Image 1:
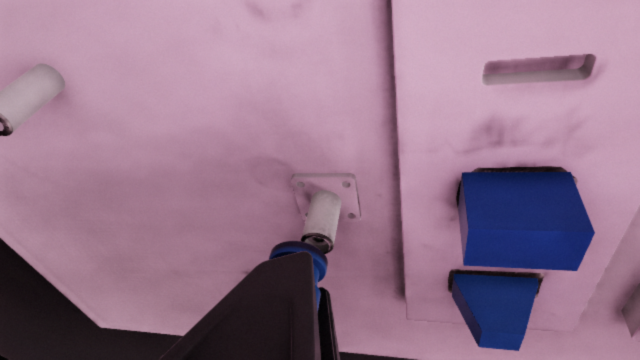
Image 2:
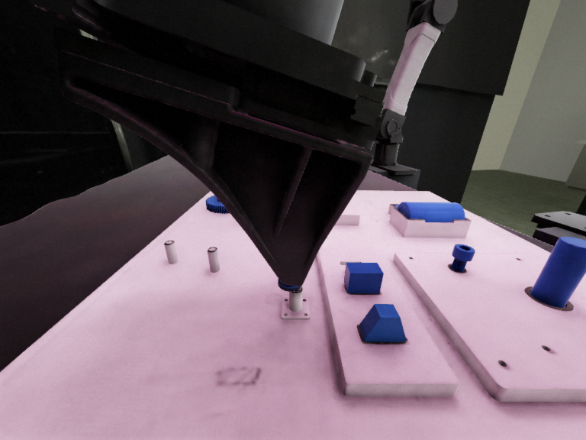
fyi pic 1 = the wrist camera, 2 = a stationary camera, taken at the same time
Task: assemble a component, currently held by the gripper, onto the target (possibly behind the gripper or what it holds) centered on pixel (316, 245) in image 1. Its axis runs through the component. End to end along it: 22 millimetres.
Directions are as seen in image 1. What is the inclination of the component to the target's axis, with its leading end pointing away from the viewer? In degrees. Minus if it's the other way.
1
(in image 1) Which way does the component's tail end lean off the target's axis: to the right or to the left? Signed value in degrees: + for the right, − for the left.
1
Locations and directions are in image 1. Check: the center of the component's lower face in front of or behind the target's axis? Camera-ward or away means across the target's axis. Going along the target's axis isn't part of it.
Behind
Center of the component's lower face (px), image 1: (299, 257)
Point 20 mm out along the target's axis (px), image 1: (300, 320)
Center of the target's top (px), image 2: (295, 288)
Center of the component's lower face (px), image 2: (289, 284)
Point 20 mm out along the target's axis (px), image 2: (296, 260)
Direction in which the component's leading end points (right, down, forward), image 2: [-0.05, 0.92, 0.38]
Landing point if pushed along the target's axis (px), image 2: (289, 288)
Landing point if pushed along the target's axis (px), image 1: (302, 246)
